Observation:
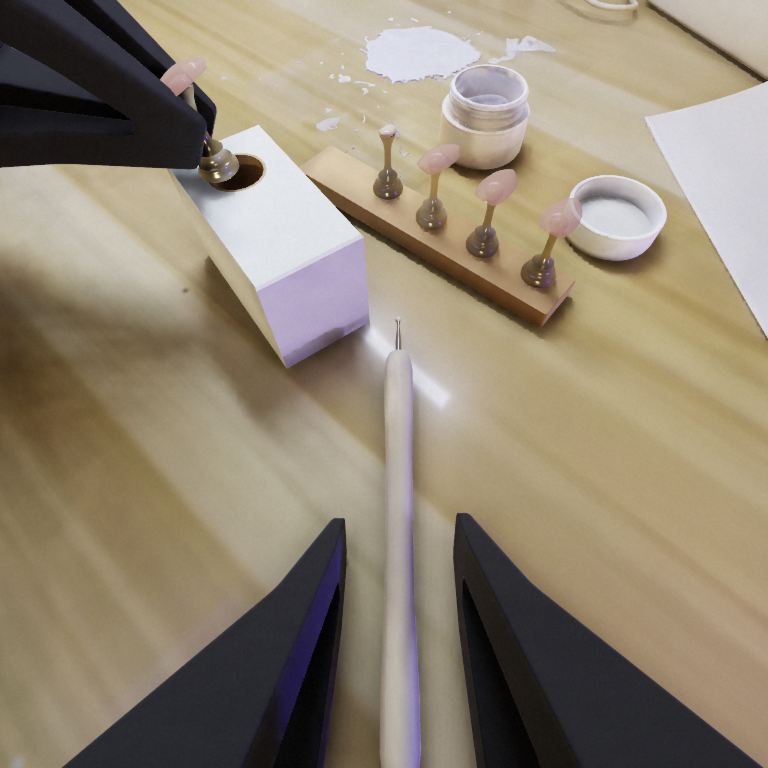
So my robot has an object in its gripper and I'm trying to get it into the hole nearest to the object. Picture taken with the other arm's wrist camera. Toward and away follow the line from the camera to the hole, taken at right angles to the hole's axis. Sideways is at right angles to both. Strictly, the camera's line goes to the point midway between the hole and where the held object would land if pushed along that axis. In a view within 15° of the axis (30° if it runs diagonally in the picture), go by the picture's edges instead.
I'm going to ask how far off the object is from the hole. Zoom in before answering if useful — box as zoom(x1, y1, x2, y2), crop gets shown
zoom(100, 40, 350, 290)
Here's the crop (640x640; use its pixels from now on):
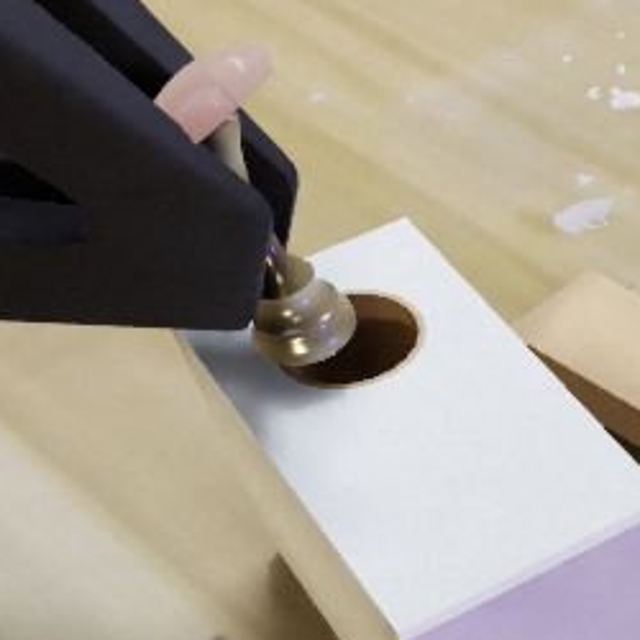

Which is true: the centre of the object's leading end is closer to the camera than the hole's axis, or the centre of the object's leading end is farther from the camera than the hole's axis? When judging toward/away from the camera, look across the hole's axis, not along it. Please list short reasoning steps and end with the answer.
Leading end at [308, 334], hole at [349, 337]
Gap along the axis ≈ 3.1 mm
Pushed straight in, it lands at [317, 359]
Its miss has a component of 12.6 px closer to the camera
Scale that way ≈ 5.74 px/mm
Offset = 12.6 / 5.74 = 2.2 mm
Answer: Closer

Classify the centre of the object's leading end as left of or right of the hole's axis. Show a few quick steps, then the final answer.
Leading end at [308, 334], hole at [349, 337]
Gap along the axis ≈ 3.1 mm
Pushed straight in, it lands at [317, 359]
Its miss has a component of 38.0 px left
Scale that way ≈ 9.02 px/mm
Offset = 38.0 / 9.02 = 4.2 mm
Answer: Left

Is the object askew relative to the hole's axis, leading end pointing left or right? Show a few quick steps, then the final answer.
Leading end at [308, 334]
20 mm back along its center line: [220, 146]
If it were straight, that would be at [238, 147]
The difference has a component of 17.4 px left
At about 10.81 px/mm, that's 17.4 / 10.81 = 1.6 mm
Its top leans asin(1.6 / 20) = 5° that way, so its leading end points right
Answer: Right

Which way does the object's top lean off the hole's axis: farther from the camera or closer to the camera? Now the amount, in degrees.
Farther, 3°

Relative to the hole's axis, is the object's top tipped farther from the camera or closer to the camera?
Farther

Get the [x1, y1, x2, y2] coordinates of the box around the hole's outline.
[280, 294, 418, 383]

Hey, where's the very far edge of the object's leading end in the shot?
[298, 306]

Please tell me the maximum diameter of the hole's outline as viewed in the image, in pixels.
139 px

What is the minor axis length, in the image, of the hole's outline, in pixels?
87 px

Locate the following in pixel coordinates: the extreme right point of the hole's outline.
[417, 320]

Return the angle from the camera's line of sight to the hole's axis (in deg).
55°

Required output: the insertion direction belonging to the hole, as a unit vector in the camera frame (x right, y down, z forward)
[0.02, 0.48, 0.88]

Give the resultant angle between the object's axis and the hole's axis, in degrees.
5°
